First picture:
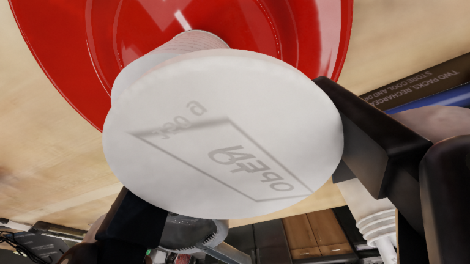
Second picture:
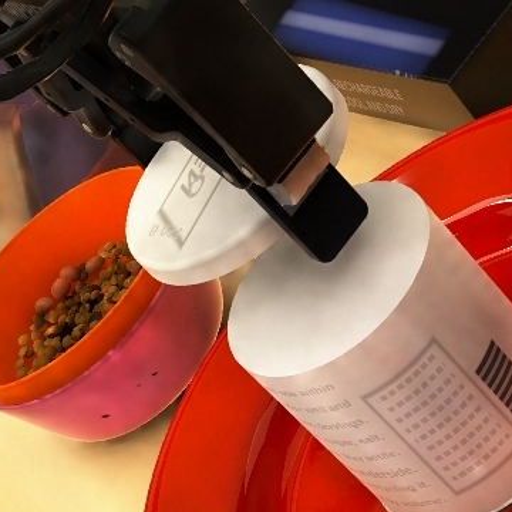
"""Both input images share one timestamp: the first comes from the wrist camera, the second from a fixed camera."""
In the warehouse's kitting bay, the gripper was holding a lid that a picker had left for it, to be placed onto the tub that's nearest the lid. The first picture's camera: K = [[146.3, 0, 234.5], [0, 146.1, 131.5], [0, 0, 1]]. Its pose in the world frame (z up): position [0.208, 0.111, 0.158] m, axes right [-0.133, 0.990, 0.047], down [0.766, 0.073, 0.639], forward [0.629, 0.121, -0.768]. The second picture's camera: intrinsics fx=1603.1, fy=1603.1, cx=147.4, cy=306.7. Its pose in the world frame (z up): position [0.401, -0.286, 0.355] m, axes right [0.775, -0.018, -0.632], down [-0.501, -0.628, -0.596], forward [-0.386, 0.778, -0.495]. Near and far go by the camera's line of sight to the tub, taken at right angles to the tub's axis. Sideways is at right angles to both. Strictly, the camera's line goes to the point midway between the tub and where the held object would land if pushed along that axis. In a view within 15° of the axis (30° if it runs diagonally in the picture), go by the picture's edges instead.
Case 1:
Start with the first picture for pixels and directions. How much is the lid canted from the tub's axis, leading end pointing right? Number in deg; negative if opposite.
0.9
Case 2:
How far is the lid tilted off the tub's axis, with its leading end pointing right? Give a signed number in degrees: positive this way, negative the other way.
0.9
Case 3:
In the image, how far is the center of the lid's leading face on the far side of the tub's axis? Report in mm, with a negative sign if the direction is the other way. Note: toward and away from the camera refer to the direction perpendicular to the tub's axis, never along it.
-10.1
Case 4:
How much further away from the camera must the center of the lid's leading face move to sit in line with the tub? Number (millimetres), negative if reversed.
10.1
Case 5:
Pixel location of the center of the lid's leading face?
x=227, y=158
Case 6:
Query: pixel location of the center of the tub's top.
x=184, y=124
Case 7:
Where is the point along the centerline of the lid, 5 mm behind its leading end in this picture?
x=227, y=168
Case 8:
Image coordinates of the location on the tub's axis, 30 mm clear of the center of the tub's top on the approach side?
x=169, y=167
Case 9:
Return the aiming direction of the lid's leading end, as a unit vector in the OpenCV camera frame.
[-0.03, -0.63, 0.78]
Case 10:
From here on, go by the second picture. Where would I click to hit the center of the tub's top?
x=324, y=275
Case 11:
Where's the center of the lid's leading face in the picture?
x=241, y=181
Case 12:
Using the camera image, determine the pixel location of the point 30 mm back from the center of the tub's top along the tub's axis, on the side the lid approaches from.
x=264, y=213
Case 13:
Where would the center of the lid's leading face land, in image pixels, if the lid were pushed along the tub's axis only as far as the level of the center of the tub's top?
x=298, y=240
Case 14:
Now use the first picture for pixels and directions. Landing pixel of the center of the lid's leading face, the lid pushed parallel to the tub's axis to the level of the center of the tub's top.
x=227, y=117
